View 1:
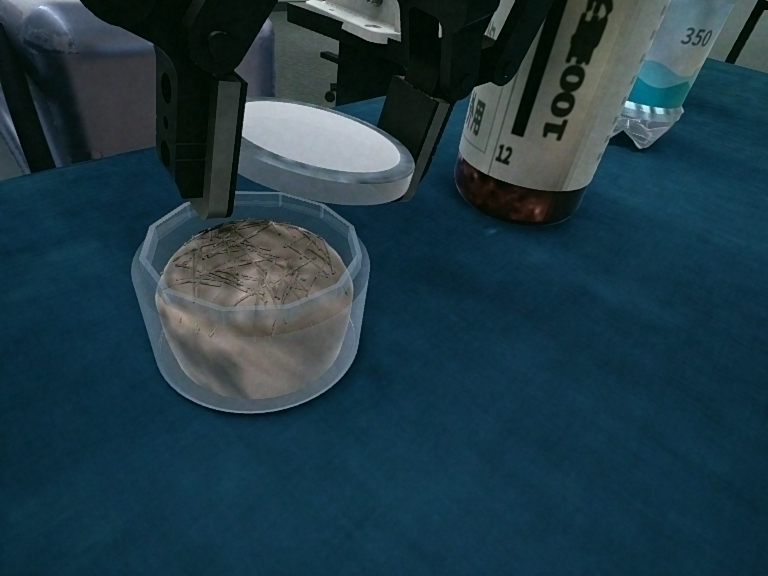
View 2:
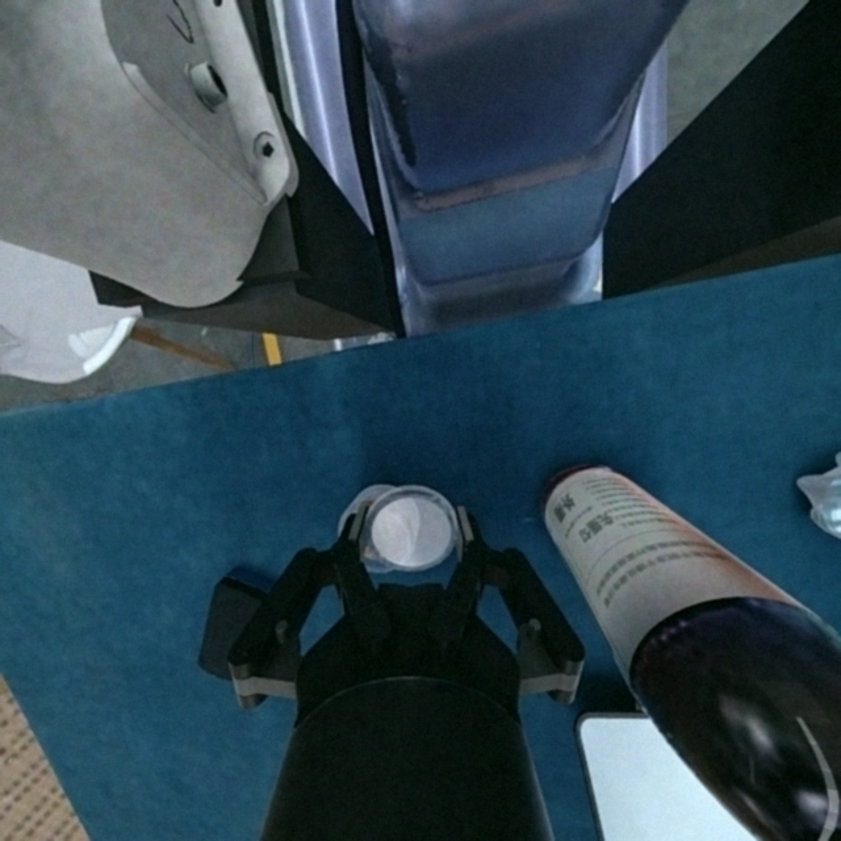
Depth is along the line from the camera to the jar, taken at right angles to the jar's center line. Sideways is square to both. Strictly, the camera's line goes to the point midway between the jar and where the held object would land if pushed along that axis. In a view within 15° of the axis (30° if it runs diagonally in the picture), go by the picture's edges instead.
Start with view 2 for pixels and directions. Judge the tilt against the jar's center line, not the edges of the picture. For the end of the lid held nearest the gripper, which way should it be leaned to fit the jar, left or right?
left
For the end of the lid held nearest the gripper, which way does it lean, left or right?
right
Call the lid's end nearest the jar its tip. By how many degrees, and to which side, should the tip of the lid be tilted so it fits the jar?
9° to the right
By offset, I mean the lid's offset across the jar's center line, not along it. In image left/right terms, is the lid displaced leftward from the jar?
No
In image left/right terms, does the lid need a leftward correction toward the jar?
Yes
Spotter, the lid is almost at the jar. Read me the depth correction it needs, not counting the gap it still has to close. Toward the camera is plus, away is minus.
-30 mm
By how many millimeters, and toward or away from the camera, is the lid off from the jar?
30 mm toward the camera.
